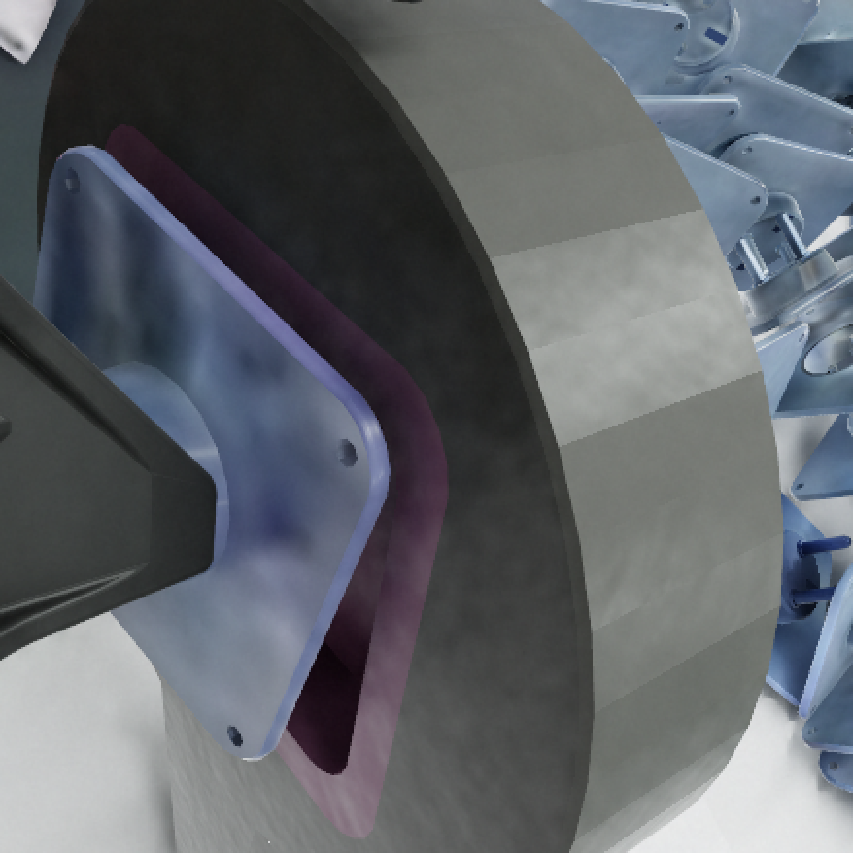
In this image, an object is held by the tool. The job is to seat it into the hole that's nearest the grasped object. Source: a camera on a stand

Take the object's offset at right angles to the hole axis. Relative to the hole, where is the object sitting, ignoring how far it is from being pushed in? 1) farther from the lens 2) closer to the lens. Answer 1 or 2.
2

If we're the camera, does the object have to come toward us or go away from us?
away from us

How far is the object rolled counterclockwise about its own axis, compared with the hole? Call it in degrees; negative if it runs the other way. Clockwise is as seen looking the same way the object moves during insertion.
-8.0

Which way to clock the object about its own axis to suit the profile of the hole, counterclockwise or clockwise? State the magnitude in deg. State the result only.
Counterclockwise, 8.0 degrees

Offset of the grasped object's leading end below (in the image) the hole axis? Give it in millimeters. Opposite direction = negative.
-6.1

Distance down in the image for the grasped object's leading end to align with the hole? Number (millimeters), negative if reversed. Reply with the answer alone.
6.1

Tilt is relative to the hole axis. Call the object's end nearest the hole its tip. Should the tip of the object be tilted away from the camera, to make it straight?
No

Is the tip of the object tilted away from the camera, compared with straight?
Yes

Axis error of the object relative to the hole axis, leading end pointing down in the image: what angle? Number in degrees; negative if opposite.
-1.4
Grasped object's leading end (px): x=177, y=466
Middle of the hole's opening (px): x=235, y=493
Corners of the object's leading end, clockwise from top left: x=76, y=116, x=415, y=440, x=266, y=776, x=23, y=482
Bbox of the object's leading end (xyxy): [23, 116, 415, 776]
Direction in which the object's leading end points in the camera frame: [0.66, -0.30, 0.69]
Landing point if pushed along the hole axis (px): x=240, y=446
